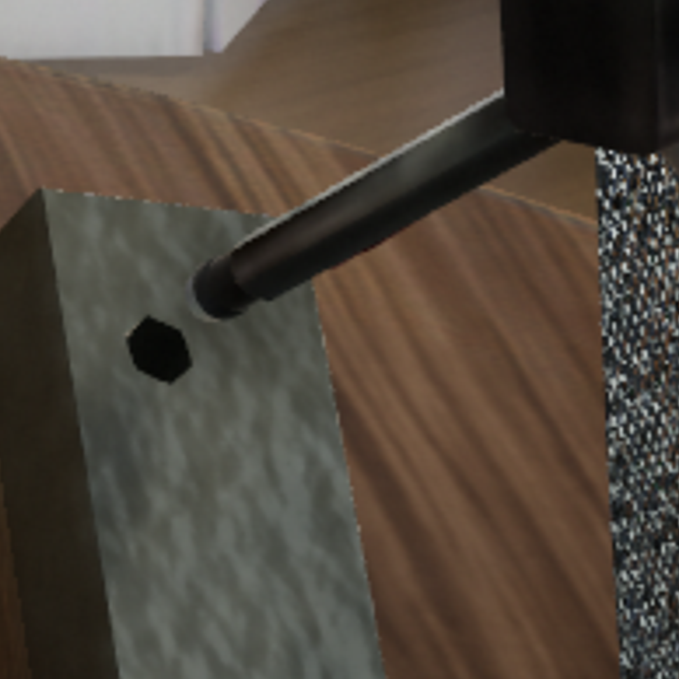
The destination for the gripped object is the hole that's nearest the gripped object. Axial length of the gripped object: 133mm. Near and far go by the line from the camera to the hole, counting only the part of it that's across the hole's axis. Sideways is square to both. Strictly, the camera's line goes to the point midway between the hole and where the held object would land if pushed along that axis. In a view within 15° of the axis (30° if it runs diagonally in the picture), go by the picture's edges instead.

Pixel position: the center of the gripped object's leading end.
[204, 299]

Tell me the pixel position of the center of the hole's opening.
[158, 350]

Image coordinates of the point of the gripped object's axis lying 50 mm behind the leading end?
[448, 161]

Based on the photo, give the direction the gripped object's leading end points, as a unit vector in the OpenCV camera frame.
[-0.47, 0.25, 0.85]

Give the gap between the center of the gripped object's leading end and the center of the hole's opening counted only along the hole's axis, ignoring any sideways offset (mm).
10.9 mm

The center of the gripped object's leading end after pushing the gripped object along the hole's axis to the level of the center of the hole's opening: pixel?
[162, 340]

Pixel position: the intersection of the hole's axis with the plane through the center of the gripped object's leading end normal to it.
[200, 308]

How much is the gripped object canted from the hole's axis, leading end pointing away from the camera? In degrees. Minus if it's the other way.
+4

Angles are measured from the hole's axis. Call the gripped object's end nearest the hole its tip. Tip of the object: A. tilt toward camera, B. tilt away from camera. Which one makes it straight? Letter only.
A

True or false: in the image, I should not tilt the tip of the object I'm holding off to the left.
True

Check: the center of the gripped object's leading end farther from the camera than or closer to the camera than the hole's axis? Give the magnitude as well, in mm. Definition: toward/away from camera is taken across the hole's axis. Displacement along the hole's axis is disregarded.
farther, 1.6 mm

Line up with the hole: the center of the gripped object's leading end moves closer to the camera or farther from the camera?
closer
